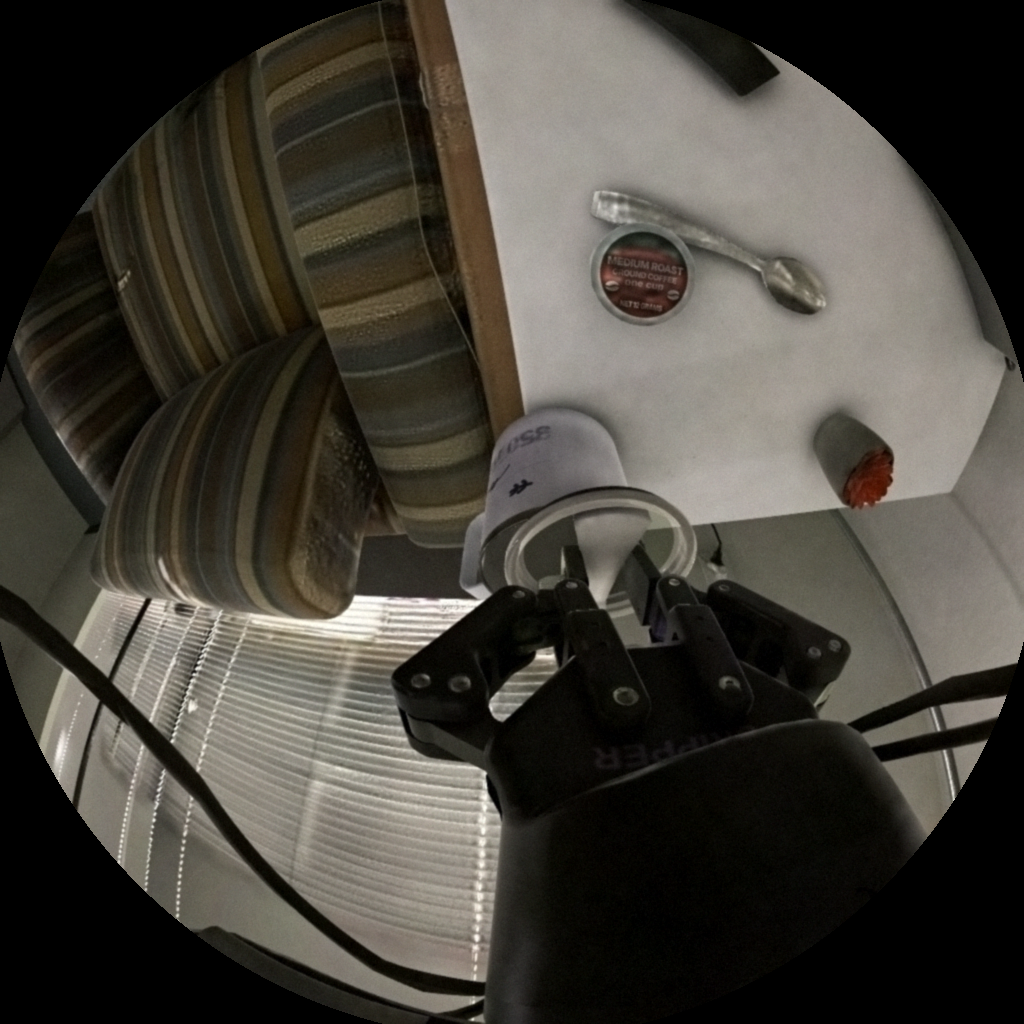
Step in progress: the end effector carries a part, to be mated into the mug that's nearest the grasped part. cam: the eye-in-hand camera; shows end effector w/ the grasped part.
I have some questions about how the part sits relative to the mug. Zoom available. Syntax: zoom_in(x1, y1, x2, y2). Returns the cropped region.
zoom_in(430, 340, 820, 730)
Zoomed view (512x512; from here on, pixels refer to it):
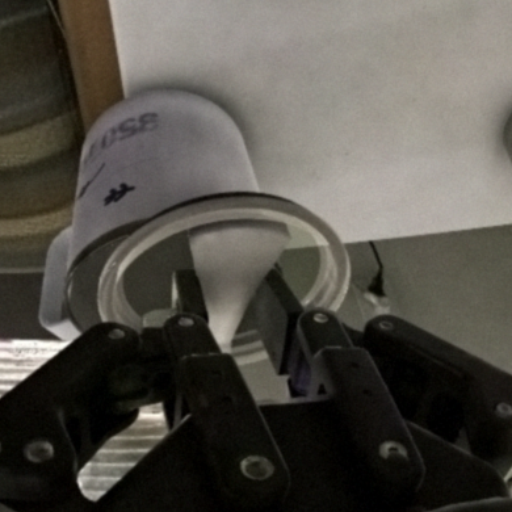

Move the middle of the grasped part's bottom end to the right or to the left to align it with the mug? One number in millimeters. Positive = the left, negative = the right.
19.1

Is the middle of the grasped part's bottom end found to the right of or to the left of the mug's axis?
Right

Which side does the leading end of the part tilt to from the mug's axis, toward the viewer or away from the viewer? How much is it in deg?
1° away

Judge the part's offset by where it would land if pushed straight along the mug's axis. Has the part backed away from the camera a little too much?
No

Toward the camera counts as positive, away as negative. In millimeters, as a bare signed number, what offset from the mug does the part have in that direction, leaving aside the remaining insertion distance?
16.0
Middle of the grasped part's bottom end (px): (223, 280)
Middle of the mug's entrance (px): (175, 306)
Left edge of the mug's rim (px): (70, 316)
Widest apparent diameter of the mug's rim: 214 px
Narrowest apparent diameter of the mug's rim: 129 px
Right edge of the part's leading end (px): (333, 265)
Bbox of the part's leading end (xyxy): [108, 190, 333, 342]
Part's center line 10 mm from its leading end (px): (226, 302)
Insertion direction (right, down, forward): [0.04, -0.70, 0.71]
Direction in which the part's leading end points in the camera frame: [0.03, -0.69, 0.73]
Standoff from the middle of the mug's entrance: 2.6 mm
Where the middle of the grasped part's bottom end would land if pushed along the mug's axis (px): (222, 275)
